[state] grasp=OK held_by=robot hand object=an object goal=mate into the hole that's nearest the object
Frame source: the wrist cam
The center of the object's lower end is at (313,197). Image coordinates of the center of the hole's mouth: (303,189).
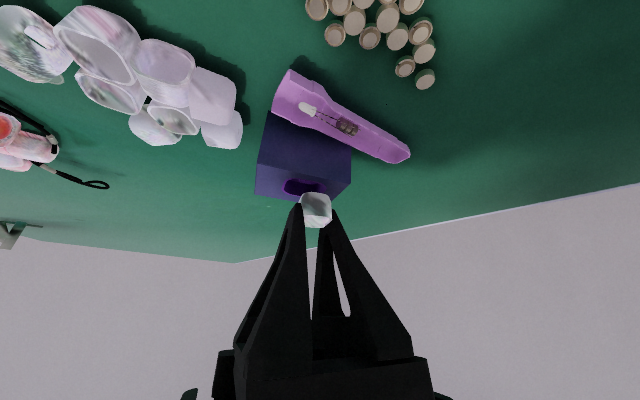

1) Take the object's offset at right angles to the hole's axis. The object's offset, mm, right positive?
7 mm

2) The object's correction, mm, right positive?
-7 mm

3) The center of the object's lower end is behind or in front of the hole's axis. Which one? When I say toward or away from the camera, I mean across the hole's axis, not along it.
Behind

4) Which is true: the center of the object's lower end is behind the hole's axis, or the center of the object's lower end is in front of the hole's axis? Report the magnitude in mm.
Behind, 6 mm

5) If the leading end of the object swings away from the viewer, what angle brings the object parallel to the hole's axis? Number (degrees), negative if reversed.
-6

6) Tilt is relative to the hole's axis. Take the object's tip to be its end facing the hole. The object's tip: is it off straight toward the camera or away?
Away, by 6°.

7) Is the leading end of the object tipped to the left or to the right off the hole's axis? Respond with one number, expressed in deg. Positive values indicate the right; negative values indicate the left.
-4

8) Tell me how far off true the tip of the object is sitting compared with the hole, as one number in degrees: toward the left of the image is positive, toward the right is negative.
4°

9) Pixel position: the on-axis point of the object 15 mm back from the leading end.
(313,219)

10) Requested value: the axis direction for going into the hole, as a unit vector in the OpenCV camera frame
[0.07, -0.92, 0.38]

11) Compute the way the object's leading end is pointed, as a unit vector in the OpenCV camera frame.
[-0.01, -0.88, 0.47]

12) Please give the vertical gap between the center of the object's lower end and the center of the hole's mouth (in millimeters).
2 mm

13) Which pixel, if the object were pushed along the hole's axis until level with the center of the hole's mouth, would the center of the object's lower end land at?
(314,194)

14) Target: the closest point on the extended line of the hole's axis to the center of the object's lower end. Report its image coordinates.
(303,192)

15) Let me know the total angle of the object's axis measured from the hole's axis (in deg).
8 degrees
